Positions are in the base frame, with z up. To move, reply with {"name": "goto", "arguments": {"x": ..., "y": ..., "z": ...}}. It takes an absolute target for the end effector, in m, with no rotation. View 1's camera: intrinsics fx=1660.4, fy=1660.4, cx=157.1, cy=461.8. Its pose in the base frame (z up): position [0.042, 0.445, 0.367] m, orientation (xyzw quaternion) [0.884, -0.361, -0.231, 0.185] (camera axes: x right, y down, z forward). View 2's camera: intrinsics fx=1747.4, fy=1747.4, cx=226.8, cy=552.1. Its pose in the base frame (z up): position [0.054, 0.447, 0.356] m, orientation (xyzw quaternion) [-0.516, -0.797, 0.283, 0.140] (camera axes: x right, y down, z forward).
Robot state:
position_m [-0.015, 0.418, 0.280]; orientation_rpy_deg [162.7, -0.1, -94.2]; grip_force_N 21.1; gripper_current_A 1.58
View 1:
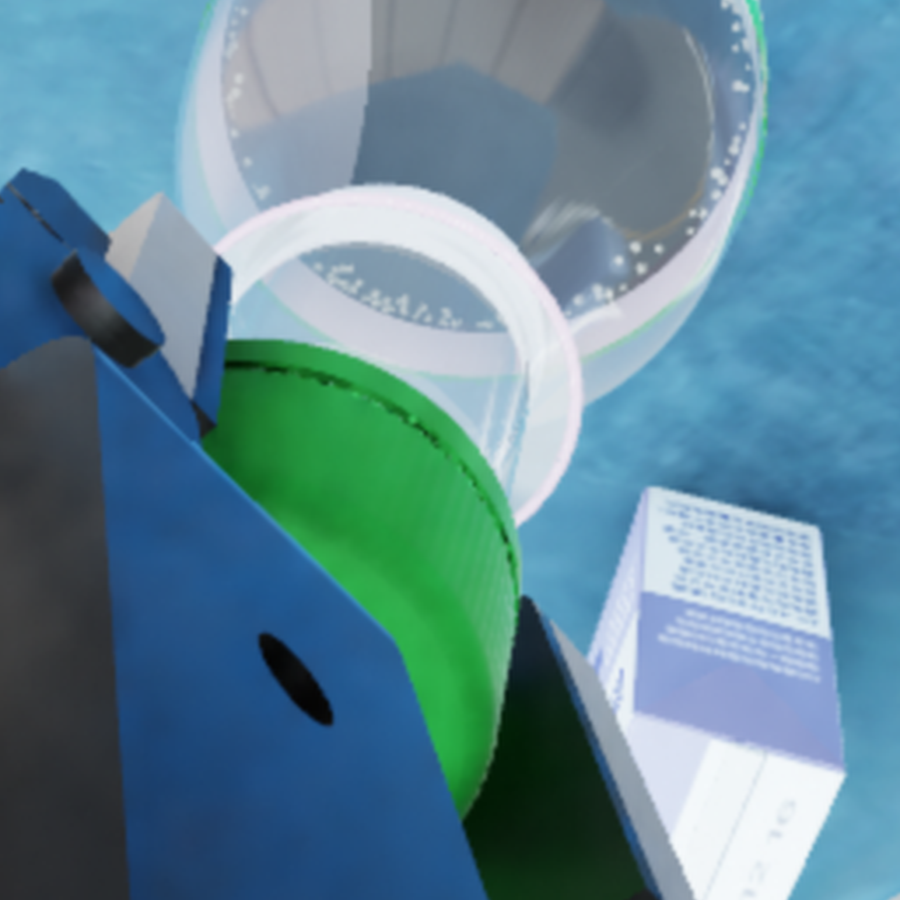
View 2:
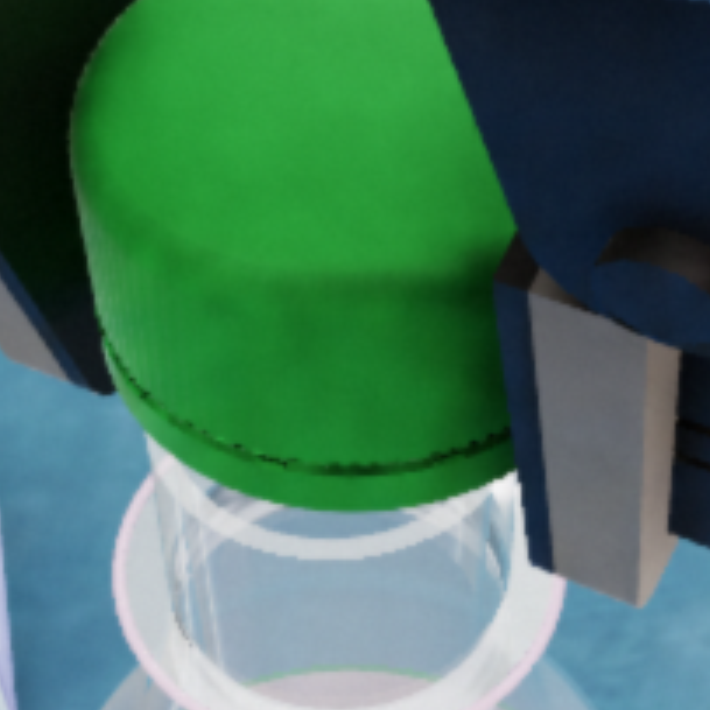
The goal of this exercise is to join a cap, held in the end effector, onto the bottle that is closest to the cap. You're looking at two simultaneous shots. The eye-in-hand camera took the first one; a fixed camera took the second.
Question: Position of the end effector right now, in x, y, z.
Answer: [-0.015, 0.418, 0.280]
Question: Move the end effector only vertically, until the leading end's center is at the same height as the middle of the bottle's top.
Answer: {"name": "goto", "arguments": {"x": -0.015, "y": 0.418, "z": 0.268}}
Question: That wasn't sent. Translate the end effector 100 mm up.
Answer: {"name": "goto", "arguments": {"x": -0.015, "y": 0.418, "z": 0.380}}
